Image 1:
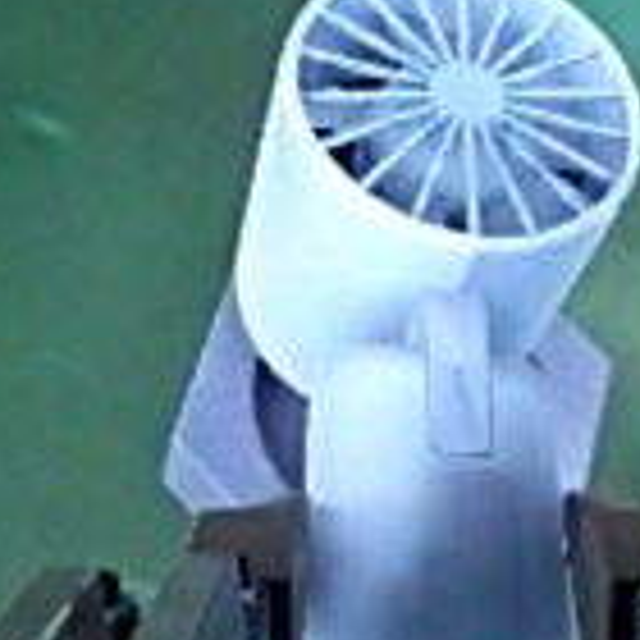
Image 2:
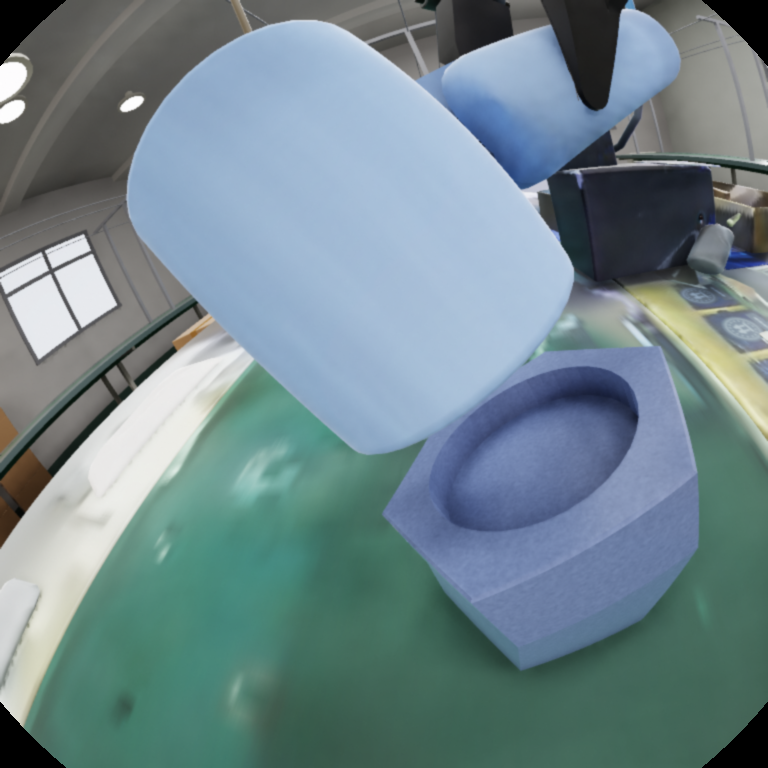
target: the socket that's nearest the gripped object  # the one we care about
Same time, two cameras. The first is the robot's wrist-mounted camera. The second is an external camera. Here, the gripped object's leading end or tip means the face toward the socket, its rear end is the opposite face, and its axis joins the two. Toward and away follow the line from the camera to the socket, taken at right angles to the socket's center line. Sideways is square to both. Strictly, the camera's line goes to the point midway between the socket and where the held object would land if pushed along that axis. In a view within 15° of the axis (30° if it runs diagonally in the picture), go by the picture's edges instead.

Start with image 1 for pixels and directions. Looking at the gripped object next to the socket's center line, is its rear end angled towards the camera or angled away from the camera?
away
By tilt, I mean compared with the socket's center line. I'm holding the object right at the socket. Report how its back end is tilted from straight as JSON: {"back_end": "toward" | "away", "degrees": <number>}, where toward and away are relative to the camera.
{"back_end": "away", "degrees": 8}
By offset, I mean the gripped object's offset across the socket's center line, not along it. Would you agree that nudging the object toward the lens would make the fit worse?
No
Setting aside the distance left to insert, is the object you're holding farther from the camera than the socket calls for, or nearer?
Farther
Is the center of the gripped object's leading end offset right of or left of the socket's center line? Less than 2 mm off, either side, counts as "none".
left
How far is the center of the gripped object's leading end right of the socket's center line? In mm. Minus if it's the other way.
-11.3
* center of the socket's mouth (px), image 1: (402, 398)
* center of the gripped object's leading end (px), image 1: (386, 293)
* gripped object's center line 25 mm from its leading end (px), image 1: (420, 211)
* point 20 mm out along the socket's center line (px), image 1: (425, 358)
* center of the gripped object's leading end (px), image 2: (455, 347)
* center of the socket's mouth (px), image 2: (526, 435)
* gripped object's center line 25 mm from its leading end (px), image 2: (360, 244)
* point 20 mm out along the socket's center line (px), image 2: (490, 369)
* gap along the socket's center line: 31.6 mm
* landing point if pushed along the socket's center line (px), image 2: (525, 466)
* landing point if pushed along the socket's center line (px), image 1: (354, 361)
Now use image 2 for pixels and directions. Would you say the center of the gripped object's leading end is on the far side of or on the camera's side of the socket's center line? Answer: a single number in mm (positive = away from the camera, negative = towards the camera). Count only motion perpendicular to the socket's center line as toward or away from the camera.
-10.9
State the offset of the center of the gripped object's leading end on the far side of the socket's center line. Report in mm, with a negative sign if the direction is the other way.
-10.9
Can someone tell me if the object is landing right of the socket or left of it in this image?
It's landing left of it.
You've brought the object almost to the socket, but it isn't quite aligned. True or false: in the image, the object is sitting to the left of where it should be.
True
